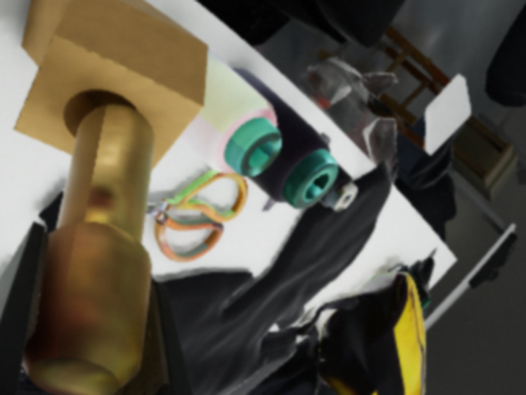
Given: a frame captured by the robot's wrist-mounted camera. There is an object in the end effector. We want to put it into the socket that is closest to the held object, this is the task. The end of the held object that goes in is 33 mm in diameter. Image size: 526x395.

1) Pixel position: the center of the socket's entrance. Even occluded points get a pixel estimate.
(102, 121)
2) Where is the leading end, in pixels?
(116, 135)
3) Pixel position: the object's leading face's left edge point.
(79, 126)
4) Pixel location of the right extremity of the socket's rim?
(141, 132)
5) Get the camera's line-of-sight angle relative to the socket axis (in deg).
43 degrees
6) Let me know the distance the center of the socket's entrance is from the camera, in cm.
21.5 cm
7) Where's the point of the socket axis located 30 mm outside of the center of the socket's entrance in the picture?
(87, 172)
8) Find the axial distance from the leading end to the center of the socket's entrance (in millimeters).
3.3 mm
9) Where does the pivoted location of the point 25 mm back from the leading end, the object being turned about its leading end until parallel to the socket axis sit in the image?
(105, 178)
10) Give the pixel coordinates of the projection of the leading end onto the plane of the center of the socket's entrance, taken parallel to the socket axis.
(118, 130)
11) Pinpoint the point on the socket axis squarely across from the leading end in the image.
(100, 126)
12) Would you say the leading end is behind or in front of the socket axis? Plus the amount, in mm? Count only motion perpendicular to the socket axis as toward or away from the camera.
Behind, 2.6 mm
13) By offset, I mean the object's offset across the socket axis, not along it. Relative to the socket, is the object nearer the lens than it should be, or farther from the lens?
Farther
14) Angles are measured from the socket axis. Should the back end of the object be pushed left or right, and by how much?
Left, 3°
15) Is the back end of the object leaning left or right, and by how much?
Right, 3°
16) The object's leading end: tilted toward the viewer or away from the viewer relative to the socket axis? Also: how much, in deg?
Away, 9 degrees
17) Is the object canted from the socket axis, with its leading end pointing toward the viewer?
No
